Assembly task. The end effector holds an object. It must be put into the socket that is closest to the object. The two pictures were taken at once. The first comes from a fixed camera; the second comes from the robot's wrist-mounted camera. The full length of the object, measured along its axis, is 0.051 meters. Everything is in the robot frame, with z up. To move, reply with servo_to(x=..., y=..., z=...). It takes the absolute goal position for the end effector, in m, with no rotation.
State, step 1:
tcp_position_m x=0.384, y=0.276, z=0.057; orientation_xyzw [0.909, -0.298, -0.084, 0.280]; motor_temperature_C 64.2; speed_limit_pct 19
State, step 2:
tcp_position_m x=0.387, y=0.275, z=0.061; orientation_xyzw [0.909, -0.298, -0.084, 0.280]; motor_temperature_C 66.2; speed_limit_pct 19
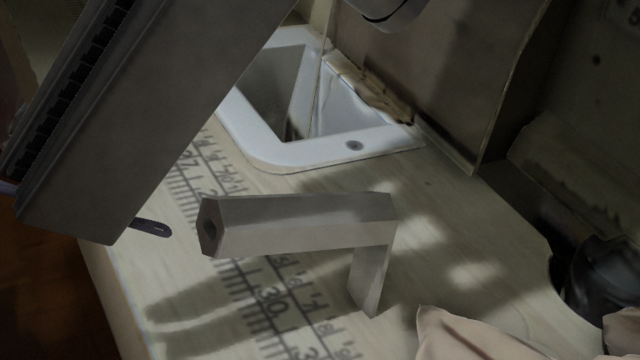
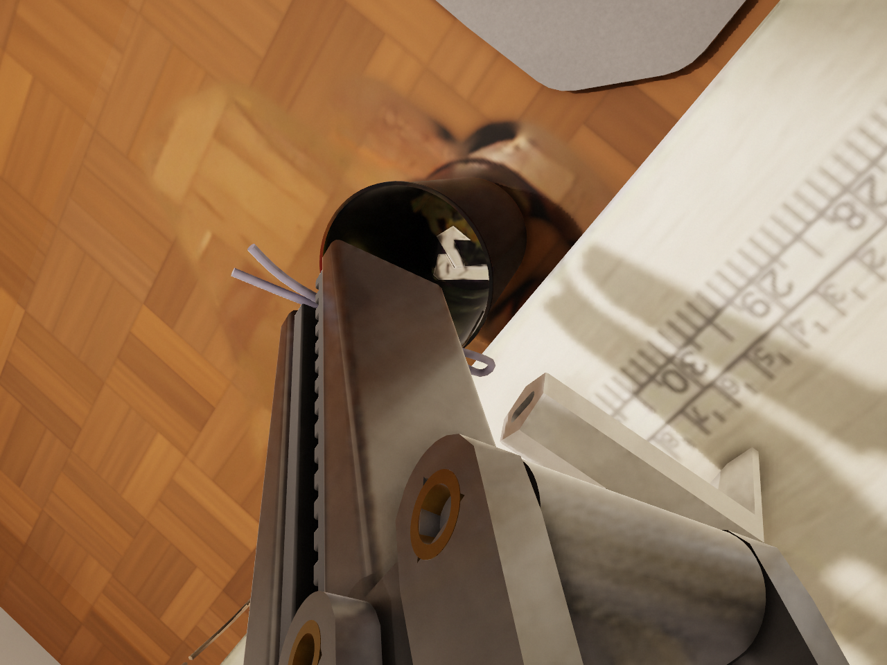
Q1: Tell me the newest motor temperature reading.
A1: 66.2 C
